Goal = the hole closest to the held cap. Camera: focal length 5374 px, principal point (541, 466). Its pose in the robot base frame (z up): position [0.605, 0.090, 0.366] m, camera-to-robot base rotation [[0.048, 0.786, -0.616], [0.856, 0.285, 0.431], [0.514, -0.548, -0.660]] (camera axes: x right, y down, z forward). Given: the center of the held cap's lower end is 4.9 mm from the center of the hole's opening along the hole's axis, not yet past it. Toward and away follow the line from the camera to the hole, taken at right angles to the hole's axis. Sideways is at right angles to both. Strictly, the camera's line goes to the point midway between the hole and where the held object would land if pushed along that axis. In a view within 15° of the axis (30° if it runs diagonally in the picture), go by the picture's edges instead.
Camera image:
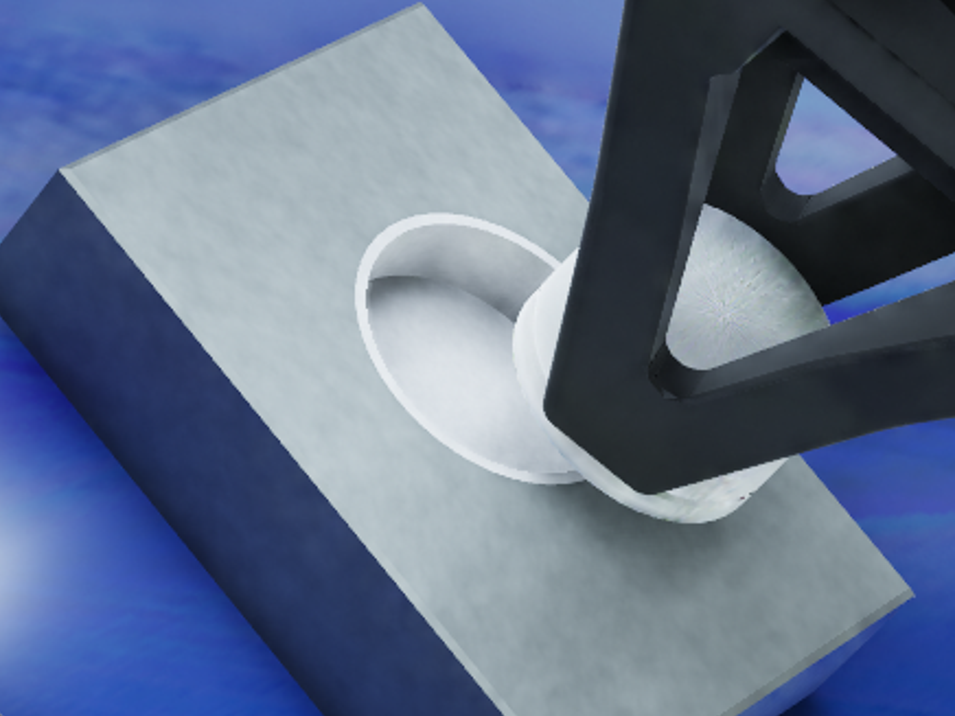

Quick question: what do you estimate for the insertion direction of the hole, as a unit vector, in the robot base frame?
[0.00, 0.00, -1.00]

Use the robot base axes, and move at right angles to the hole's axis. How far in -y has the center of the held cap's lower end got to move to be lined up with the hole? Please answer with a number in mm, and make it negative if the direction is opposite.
14

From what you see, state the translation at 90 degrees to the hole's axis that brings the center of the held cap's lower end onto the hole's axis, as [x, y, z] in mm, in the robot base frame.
[-5.3, -13.8, 0.0]

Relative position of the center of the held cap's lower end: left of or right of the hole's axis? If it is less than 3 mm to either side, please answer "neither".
right

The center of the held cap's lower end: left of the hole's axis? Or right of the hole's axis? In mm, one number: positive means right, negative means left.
14

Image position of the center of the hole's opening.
(498, 347)

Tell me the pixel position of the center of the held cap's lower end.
(637, 398)

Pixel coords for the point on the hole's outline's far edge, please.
(564, 277)

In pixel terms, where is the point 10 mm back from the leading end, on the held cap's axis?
(691, 344)

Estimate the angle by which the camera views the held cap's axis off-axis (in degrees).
51.4

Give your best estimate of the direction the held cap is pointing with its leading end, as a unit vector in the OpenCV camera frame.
[-0.54, 0.55, 0.64]

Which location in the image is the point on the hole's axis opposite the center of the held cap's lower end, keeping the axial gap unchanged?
(522, 320)

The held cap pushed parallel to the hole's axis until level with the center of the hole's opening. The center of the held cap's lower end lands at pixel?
(613, 424)
